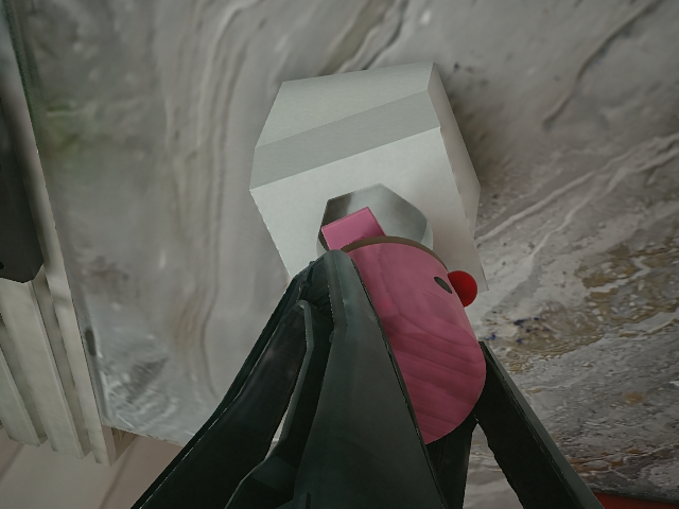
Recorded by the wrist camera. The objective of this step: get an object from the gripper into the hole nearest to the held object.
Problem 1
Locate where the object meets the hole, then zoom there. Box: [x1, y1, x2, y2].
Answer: [260, 160, 500, 400]
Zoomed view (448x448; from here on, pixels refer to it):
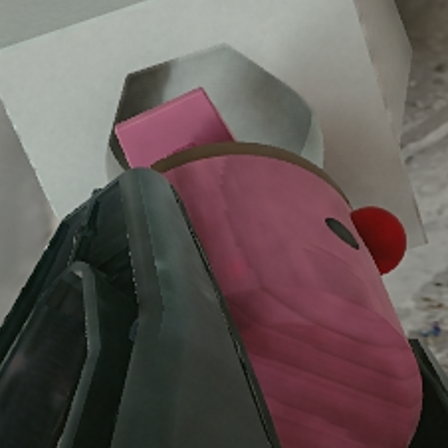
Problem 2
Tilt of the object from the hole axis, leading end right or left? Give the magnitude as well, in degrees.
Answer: 4° left
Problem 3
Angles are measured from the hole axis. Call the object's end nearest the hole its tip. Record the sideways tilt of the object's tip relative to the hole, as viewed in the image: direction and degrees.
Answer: Left, 4°
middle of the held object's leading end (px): [204, 189]
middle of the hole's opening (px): [214, 160]
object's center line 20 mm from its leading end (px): [227, 279]
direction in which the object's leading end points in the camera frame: [-0.10, -0.52, 0.85]
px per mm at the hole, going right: 7.5
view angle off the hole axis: 33°
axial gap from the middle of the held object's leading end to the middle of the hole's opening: 7.0 mm
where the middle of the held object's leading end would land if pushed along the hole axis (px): [200, 160]
